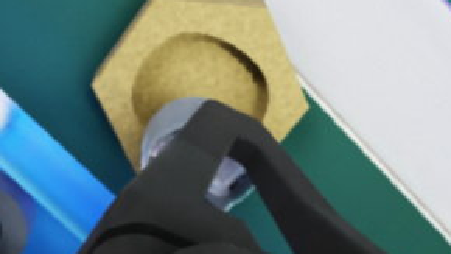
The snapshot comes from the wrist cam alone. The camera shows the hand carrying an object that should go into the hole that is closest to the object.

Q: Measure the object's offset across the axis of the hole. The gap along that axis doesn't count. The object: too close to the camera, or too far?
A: Too far
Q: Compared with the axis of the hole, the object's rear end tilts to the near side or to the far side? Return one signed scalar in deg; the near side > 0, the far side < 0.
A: -12
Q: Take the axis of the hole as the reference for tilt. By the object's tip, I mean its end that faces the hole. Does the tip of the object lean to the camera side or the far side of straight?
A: It leans to the camera side, by 12°.
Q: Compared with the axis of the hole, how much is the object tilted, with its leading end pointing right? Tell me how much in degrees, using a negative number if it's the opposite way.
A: -1
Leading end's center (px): (201, 145)
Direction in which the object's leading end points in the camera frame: [0.03, -0.53, 0.85]
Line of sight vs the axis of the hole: 19°
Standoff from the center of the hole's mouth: 8.0 mm
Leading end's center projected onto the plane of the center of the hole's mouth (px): (200, 132)
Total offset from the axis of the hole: 9.2 mm
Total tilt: 12°
